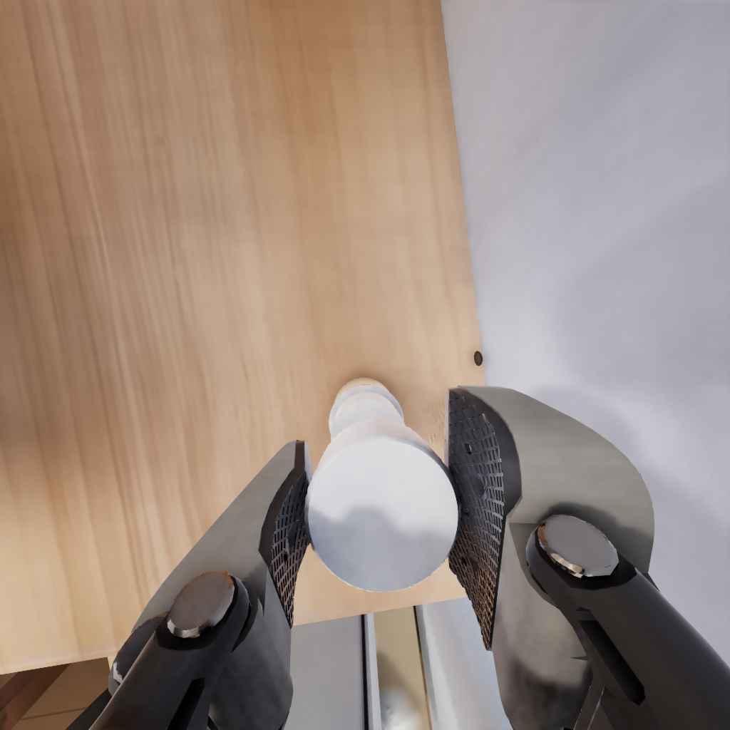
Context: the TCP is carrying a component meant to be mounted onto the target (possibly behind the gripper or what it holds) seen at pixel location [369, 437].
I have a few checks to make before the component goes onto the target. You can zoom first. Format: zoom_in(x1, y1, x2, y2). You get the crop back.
zoom_in(280, 350, 530, 600)
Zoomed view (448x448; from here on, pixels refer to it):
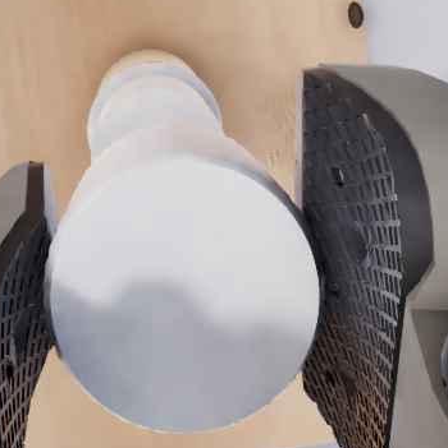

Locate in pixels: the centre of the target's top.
[159, 156]

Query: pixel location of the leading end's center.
[175, 228]

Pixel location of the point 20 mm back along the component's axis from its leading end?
[183, 281]

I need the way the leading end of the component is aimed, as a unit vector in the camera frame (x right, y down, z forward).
[-0.01, 0.02, 1.00]

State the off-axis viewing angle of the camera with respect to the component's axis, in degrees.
20°

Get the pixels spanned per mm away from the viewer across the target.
4.2

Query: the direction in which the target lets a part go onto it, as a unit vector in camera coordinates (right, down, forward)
[-0.04, -0.05, 1.00]

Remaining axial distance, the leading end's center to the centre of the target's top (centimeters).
3.3 cm

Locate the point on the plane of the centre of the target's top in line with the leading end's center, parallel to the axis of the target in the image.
[163, 168]

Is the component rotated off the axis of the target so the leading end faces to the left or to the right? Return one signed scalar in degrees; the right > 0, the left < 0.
1

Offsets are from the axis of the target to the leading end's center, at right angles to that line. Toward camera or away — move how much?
3 mm toward the camera.

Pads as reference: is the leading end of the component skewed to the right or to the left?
left

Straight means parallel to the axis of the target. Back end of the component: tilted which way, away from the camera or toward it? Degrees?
Toward the camera, 4°
